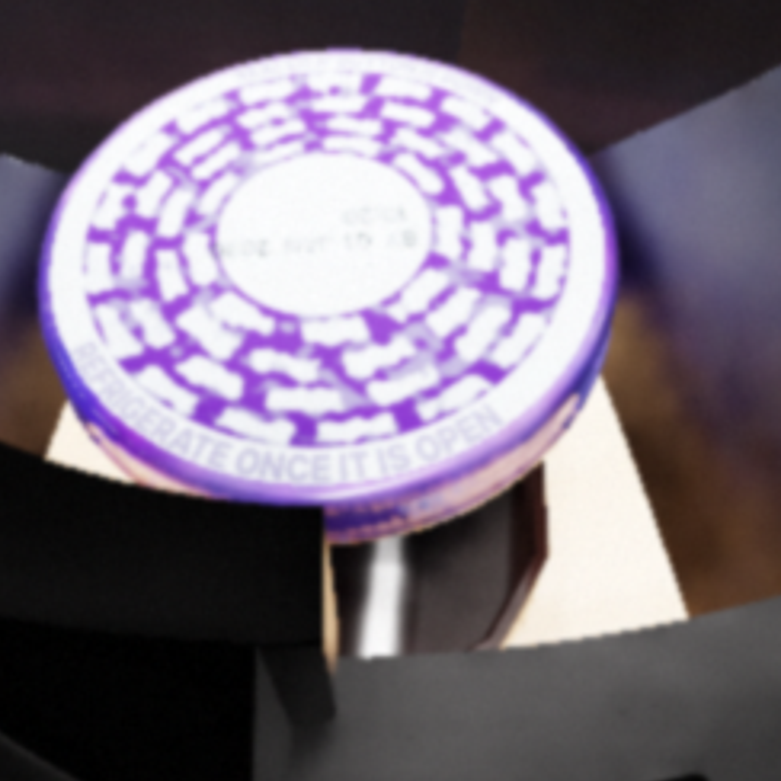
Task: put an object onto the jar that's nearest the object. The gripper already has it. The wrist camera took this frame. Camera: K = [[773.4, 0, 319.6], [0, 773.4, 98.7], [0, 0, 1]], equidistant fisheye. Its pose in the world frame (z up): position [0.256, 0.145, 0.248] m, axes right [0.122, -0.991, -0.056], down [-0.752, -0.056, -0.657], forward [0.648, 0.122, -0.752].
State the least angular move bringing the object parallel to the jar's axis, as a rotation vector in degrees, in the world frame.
[2, -9, 0]
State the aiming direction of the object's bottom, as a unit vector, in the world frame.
[-0.16, -0.04, -0.99]
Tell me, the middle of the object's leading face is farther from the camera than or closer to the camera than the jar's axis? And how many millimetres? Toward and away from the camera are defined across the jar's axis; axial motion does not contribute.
22.0 mm farther
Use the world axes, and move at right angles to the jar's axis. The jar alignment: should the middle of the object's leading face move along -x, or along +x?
-x
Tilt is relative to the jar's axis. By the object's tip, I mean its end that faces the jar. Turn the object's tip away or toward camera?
away
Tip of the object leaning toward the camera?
Yes
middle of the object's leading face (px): (327, 272)
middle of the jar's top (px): (352, 513)
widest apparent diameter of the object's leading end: 558 px
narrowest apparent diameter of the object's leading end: 448 px
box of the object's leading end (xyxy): [55, 94, 610, 543]
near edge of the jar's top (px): (373, 708)
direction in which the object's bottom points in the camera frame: [0.07, 0.77, 0.63]
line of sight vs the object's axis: 38.1 degrees
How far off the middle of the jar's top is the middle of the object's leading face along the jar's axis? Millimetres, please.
Unclear when looking along the axis: probably 32 to 45 mm. A side view would settle it.
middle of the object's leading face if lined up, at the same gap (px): (346, 452)
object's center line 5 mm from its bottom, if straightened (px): (325, 251)
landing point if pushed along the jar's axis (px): (338, 380)
